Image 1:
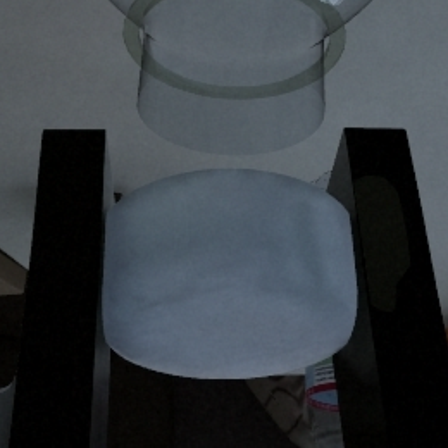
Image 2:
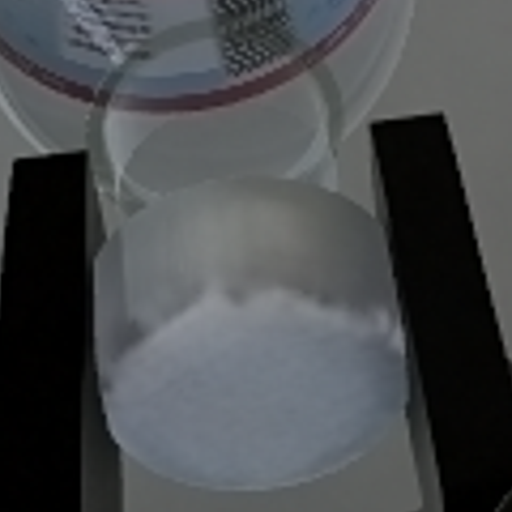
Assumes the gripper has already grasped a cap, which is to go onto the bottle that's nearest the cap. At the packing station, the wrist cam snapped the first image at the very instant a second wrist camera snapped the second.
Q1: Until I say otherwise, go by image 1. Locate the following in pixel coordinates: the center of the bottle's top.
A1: [230, 112]
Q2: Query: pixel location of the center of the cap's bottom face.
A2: [225, 236]
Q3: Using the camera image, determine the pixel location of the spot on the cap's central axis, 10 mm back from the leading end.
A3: [228, 321]
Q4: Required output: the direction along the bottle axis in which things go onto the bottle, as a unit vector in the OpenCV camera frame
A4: [0.06, -0.84, 0.54]
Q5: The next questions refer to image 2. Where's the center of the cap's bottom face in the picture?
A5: [244, 284]
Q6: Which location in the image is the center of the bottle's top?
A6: [228, 194]
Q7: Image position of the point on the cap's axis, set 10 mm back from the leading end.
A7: [254, 380]
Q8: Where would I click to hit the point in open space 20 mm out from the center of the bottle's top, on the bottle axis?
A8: [256, 344]
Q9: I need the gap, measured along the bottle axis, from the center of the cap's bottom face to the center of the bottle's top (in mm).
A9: 14.8
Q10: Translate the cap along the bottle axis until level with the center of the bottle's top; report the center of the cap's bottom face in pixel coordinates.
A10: [224, 178]
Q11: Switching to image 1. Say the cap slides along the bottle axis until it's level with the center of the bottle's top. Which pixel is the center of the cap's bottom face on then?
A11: [230, 120]
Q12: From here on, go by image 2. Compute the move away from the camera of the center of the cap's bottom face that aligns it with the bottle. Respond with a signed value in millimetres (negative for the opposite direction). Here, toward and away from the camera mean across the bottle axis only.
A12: +2.0
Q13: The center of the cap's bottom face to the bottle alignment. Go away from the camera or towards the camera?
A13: Away
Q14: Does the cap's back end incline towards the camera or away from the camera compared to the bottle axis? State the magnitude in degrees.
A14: 7° away
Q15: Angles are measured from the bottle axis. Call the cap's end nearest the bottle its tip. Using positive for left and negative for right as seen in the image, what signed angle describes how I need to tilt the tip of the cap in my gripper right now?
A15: 4°
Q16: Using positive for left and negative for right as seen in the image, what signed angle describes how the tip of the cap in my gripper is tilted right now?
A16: -4°
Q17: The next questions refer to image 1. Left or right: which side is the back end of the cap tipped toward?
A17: Right
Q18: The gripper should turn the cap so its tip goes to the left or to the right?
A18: So the tip goes to the right.
